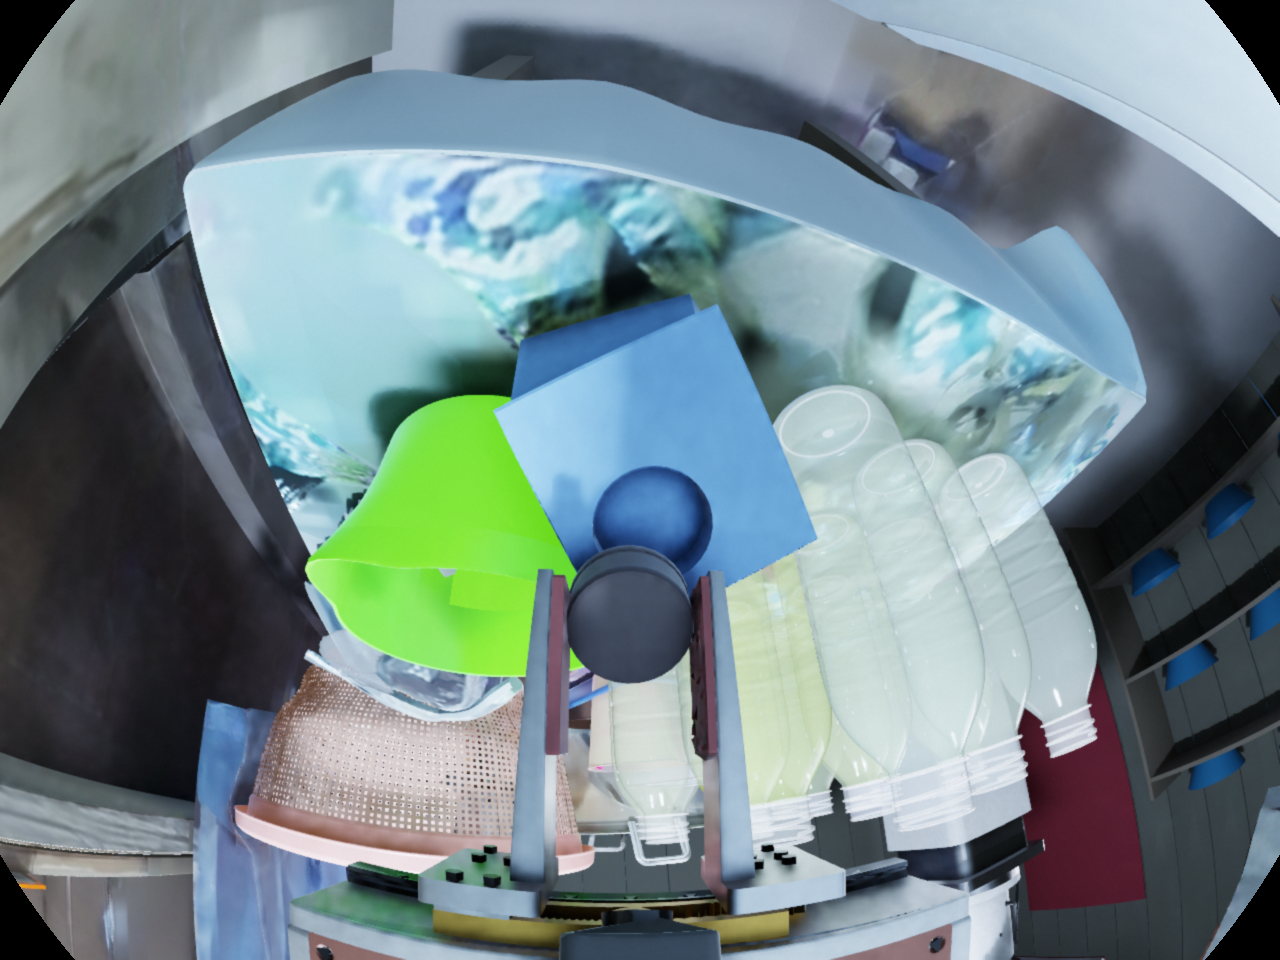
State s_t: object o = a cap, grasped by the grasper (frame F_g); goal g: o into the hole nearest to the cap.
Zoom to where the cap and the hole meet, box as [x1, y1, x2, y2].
[470, 370, 870, 770]
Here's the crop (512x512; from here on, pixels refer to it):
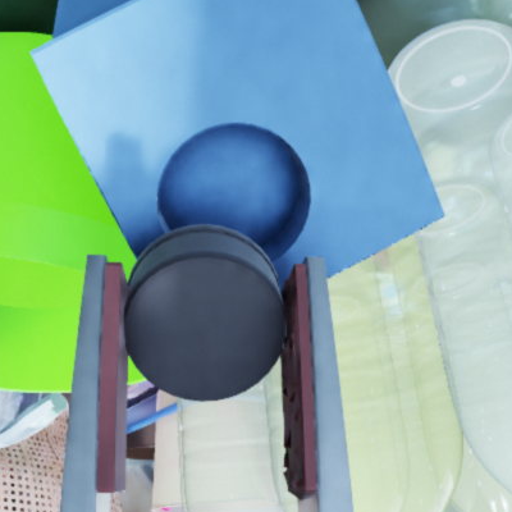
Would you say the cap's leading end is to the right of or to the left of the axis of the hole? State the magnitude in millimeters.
Left, 13.1 mm
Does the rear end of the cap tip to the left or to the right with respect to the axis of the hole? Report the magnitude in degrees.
Left, 3.1°
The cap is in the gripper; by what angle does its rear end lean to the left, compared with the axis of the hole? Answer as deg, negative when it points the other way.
+3.1
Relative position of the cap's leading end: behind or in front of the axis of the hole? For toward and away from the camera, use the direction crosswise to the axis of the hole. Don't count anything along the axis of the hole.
Behind
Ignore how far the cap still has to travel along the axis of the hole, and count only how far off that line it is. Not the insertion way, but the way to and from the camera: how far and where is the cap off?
17.4 mm too far from the camera
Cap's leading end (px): [203, 295]
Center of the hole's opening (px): [234, 200]
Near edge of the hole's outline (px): [211, 126]
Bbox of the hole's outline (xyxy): [157, 123, 310, 272]
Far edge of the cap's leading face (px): [225, 359]
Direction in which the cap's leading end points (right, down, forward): [-0.04, -0.14, 0.99]
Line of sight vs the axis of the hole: 15.0°
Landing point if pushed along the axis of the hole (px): [201, 288]
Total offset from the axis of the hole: 21.8 mm
